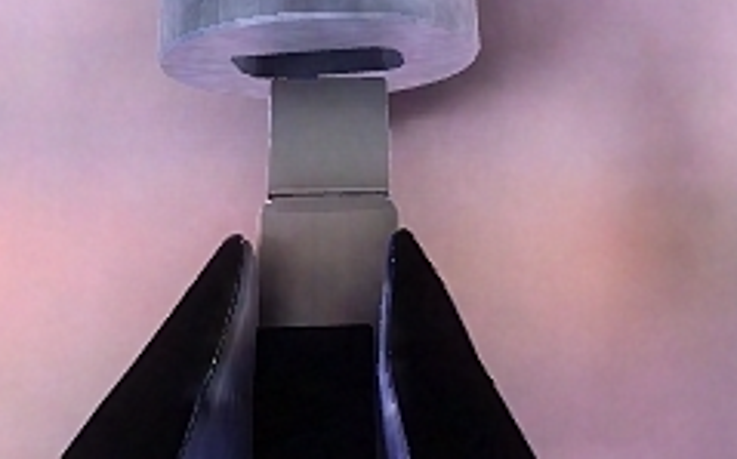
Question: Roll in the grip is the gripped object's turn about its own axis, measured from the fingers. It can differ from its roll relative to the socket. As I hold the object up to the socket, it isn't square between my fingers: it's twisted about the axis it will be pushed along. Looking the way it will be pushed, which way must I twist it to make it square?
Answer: Counterclockwise
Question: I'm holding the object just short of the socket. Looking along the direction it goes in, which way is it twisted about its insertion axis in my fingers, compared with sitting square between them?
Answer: Clockwise
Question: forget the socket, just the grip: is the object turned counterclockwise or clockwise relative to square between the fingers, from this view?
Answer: clockwise
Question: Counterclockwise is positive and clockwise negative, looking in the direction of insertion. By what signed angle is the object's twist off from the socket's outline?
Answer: -8°
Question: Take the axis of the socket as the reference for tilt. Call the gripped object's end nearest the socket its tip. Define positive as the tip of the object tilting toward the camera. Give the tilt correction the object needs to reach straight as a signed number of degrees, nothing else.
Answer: 8
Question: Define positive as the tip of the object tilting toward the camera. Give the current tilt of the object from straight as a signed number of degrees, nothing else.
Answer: -8
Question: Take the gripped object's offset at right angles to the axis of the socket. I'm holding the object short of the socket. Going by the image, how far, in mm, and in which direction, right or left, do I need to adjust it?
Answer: 1 mm, left
